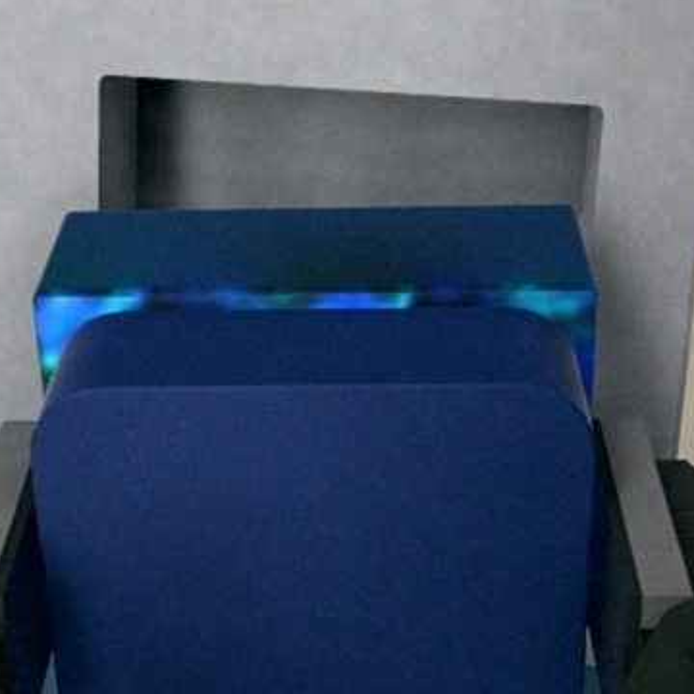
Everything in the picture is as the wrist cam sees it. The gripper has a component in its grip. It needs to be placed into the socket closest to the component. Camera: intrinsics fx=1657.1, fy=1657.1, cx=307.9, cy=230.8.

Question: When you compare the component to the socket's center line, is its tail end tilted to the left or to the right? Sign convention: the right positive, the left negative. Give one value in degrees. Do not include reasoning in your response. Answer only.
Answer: +7
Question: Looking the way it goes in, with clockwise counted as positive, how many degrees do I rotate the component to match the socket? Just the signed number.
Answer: +3
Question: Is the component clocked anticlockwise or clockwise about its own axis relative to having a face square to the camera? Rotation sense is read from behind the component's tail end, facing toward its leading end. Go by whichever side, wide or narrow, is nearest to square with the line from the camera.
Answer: anticlockwise
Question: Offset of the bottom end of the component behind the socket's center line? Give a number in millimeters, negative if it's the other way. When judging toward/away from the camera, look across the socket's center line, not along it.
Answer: +10.3
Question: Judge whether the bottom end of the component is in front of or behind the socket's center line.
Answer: behind
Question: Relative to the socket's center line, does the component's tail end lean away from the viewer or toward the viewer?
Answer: away
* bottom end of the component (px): (324, 423)
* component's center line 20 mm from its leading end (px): (321, 510)
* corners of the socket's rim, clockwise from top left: (99, 74), (604, 105), (561, 571), (95, 530)
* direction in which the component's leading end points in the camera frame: [0.03, -0.42, 0.91]
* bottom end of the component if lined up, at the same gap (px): (330, 349)
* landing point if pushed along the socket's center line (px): (330, 401)
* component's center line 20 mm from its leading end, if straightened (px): (307, 486)
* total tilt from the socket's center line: 10 deg
